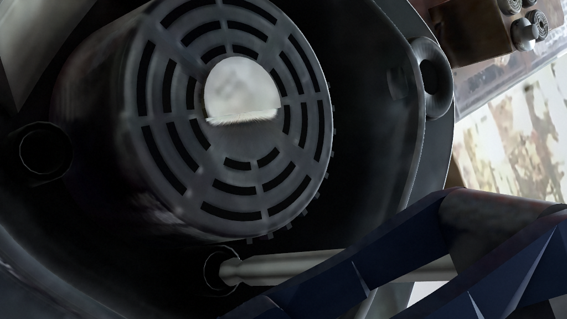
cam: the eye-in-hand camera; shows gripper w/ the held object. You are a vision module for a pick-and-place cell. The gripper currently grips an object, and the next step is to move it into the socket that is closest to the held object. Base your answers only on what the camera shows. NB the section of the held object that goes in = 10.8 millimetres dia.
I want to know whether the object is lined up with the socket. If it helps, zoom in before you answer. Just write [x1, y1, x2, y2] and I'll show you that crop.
[180, 209, 290, 319]
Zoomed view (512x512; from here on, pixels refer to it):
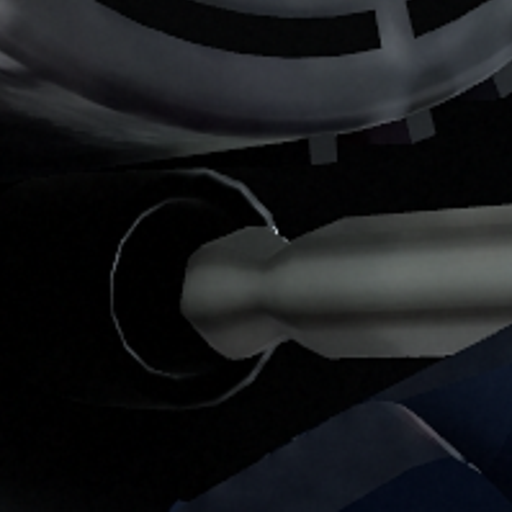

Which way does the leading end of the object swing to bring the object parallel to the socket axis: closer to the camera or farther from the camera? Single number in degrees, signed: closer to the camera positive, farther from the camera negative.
-4

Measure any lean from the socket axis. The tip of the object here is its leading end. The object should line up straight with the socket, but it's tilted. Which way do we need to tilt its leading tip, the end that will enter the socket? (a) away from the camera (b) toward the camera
a

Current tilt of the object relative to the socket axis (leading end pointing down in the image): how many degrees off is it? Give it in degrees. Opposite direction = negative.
3

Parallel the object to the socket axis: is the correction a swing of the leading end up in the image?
yes

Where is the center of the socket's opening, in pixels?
(191, 288)

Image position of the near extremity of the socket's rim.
(113, 286)

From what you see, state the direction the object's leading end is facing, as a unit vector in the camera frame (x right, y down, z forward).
[-0.69, 0.16, 0.70]

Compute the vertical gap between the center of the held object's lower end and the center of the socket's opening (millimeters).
3 mm

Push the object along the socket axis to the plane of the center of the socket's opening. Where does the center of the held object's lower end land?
(190, 293)

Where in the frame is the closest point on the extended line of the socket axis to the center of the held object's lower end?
(211, 288)
